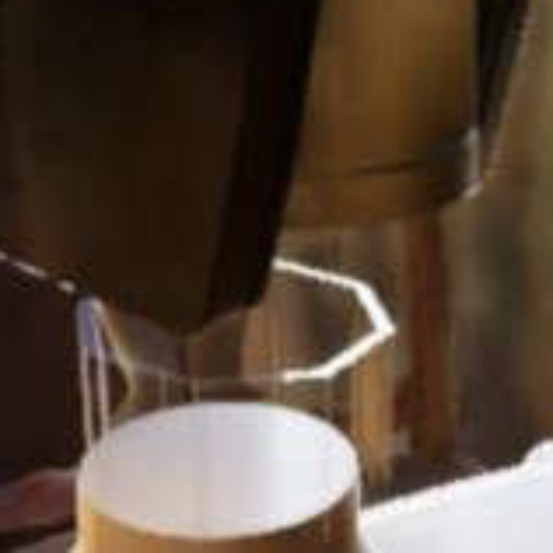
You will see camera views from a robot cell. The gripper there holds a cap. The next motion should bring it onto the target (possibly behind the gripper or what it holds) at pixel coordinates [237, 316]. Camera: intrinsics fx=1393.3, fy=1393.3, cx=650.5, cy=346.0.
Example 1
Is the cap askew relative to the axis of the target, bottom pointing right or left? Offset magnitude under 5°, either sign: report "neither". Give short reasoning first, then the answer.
Bottom at (278, 164)
10 mm back along its center line: (276, 47)
If it were straight, that would be at (278, 47)
The difference has a component of 1.6 px left
At about 12.64 px/mm, that's 1.6 / 12.64 = 0.1 mm
Its tail end leans asin(0.1 / 10) = 1° that way, so its bottom points right
=> neither
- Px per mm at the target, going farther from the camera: 4.5
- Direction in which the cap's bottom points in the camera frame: [-0.09, 0.91, 0.40]
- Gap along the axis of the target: 15.2 mm
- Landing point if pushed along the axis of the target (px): (279, 326)
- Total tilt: 1°
